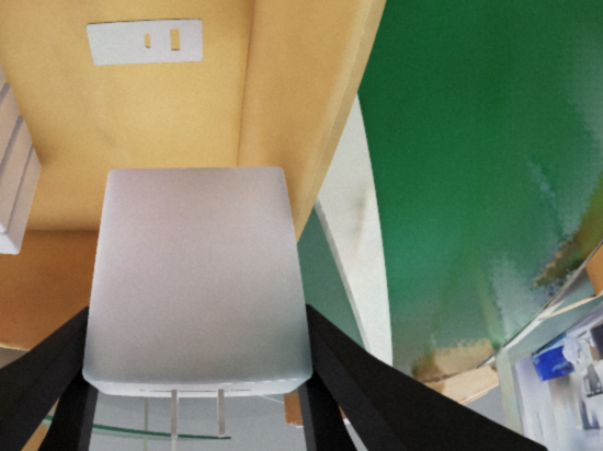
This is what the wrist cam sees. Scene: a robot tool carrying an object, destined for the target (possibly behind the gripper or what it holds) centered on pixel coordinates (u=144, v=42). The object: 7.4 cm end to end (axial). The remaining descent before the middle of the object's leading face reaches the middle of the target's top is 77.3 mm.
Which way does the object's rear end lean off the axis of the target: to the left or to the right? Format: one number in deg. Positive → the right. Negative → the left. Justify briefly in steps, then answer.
Leading end at [196, 192]
50 mm back along its center line: [197, 346]
If it were straight, that would be at [198, 347]
The difference has a component of 0.9 px to the left
At about 3.86 px/mm, that's 0.9 / 3.86 = 0.2 mm
Its rear end leans asin(0.2 / 50) = 0° that way
=> 0

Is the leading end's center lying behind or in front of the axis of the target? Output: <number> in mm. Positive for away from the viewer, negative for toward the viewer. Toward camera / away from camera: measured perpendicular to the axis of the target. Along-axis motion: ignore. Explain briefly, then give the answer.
Leading end at [196, 192], target at [144, 42]
Gap along the axis ≈ 77.3 mm
Pushed straight on, it lands at [193, 52]
Its miss has a component of 7.0 px away from the viewer
Scale that way ≈ 1.83 px/mm
Offset = 7.0 / 1.83 = 3.8 mm
=> 3.8
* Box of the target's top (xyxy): [84, 18, 202, 66]
